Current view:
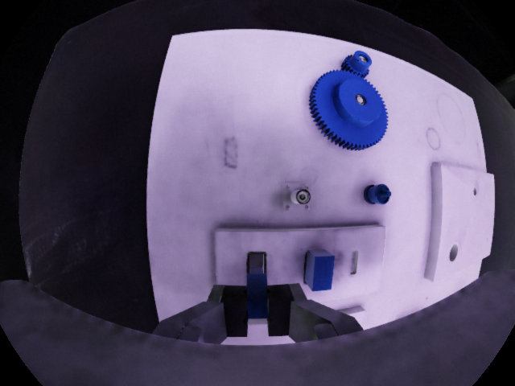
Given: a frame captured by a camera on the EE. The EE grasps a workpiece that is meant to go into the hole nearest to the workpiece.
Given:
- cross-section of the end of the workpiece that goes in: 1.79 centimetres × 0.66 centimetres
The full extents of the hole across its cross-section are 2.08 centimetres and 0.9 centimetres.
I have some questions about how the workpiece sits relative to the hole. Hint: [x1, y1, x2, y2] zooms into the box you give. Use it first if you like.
[210, 250, 310, 350]
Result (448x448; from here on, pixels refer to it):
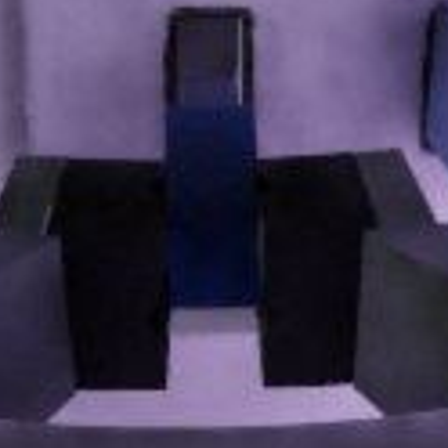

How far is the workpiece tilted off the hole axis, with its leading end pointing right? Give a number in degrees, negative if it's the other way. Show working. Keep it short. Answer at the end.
Leading end at (211, 142)
20 mm back along its center line: (215, 237)
If it were straight, that would be at (219, 222)
The difference has a component of 5.3 px left
At about 10.28 px/mm, that's 5.3 / 10.28 = 0.5 mm
Its tail end leans asin(0.5 / 20) = 1° that way, so its leading end points right
=> +1

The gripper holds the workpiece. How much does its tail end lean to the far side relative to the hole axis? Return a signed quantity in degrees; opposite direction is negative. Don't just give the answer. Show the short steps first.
Leading end at (211, 142)
20 mm back along its center line: (215, 237)
If it were straight, that would be at (219, 222)
The difference has a component of 15.5 px to the far side
At about 8.49 px/mm, that's 15.5 / 8.49 = 1.8 mm
Its tail end leans asin(1.8 / 20) = 5° that way, so its leading end points to the near side
=> +5

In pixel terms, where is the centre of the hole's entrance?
(209, 90)

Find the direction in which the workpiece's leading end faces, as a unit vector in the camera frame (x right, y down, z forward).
[-0.02, -0.07, 1.00]

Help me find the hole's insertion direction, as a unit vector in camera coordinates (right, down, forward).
[-0.04, 0.03, 1.00]

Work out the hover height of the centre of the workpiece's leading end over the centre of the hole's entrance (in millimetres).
16.5 mm

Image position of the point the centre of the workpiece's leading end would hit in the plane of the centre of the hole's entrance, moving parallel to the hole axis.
(207, 93)
